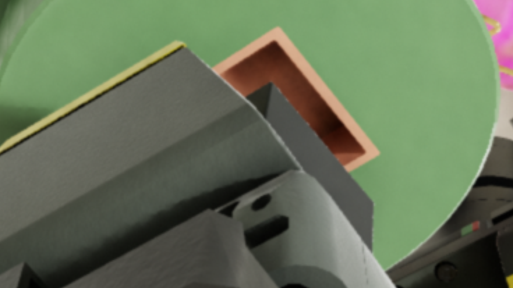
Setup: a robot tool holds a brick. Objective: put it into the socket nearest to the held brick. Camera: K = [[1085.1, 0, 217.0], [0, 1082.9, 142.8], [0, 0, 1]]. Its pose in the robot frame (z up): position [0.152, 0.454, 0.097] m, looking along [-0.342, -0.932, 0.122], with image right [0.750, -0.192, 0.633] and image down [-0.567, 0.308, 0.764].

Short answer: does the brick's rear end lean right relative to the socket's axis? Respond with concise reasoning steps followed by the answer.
Leading end at (254, 182)
10 mm back along its center line: (248, 215)
If it were straight, that would be at (262, 219)
The difference has a component of 13.0 px left
At about 5.67 px/mm, that's 13.0 / 5.67 = 2.3 mm
Its rear end leans asin(2.3 / 10) = 13° that way, so its leading end points right
Answer: No

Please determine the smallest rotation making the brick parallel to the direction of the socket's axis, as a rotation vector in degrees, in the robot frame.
[12, 4, -7]

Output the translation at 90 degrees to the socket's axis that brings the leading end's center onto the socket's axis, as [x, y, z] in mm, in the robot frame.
[0.4, -0.1, 0.1]

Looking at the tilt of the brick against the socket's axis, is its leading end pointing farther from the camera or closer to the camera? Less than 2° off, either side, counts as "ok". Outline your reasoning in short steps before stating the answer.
Leading end at (254, 182)
10 mm back along its center line: (248, 215)
If it were straight, that would be at (262, 219)
The difference has a component of 4.7 px closer to the camera
At about 4.13 px/mm, that's 4.7 / 4.13 = 1.1 mm
Its rear end leans asin(1.1 / 10) = 6° that way, so its leading end points farther from the camera
Answer: Farther

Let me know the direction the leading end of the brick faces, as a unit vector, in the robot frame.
[0.14, -0.96, -0.24]

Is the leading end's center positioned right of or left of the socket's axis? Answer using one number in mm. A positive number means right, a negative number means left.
-0.4

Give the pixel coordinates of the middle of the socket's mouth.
(248, 143)

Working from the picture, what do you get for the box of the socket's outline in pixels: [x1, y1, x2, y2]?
[124, 39, 367, 235]

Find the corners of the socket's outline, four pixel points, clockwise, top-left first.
(124, 134), (275, 39), (367, 152), (225, 235)

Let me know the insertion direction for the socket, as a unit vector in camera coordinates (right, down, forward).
[-0.11, -0.62, 0.78]

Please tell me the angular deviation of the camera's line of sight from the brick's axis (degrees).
37°

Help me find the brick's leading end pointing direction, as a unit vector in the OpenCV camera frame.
[0.14, -0.56, 0.82]

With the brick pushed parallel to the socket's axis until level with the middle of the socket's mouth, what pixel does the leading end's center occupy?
(246, 144)

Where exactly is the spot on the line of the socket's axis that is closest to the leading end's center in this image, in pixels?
(256, 181)
